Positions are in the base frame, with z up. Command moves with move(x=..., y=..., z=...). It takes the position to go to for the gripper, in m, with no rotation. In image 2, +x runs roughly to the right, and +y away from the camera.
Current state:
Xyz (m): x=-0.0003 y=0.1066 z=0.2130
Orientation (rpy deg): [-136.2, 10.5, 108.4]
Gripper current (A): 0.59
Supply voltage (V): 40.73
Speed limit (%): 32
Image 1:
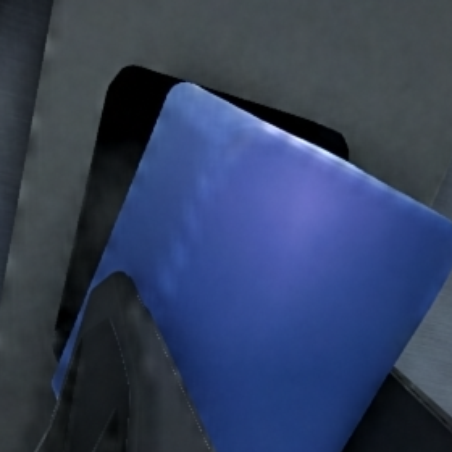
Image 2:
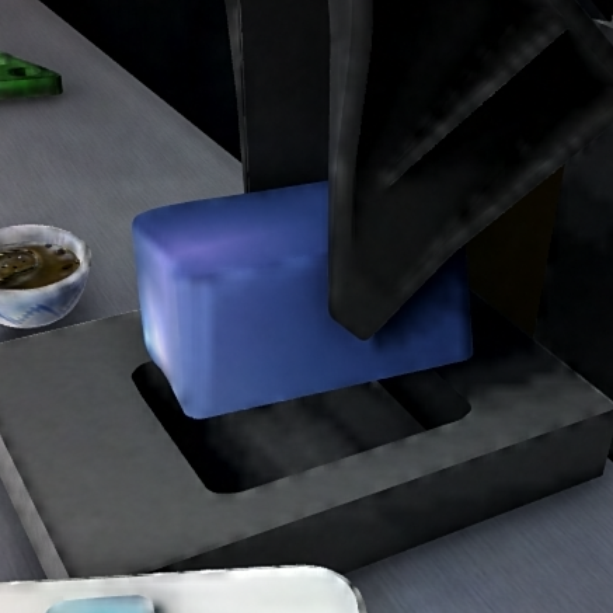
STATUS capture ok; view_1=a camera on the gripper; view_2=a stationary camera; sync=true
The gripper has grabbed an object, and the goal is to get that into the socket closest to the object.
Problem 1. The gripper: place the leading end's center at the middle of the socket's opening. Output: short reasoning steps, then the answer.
Now at x=-0.0003 y=0.1066 z=0.2130
Move by x=-0.0007 y=-0.0032 z=-0.0110
x: -0.0003 - 0.0007 = -0.0010
y: 0.1066 - 0.0032 = 0.1034
z: 0.2130 - 0.0110 = 0.2020
Answer: move(x=-0.0010, y=0.1034, z=0.2020)
